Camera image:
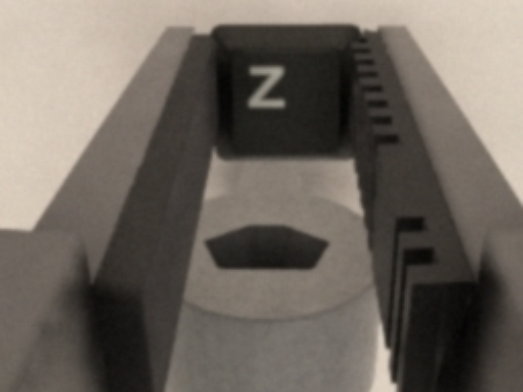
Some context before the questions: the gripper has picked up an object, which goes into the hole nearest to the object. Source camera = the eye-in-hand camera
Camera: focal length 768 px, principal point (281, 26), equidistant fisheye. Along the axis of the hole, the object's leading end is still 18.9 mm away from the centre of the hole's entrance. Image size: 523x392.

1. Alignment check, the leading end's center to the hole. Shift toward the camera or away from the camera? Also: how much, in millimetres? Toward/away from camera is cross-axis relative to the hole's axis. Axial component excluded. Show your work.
Leading end at (286, 165), hole at (266, 246)
Gap along the axis ≈ 18.9 mm
Pushed straight in, it lands at (285, 285)
Its miss has a component of 38.6 px toward the camera
Scale that way ≈ 3.86 px/mm
Offset = 38.6 / 3.86 = 10.0 mm
Final answer: Away, 10.0 mm
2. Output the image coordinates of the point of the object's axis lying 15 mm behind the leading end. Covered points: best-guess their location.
(286, 55)
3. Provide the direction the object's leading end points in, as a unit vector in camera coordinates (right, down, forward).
[0.01, 0.96, 0.29]
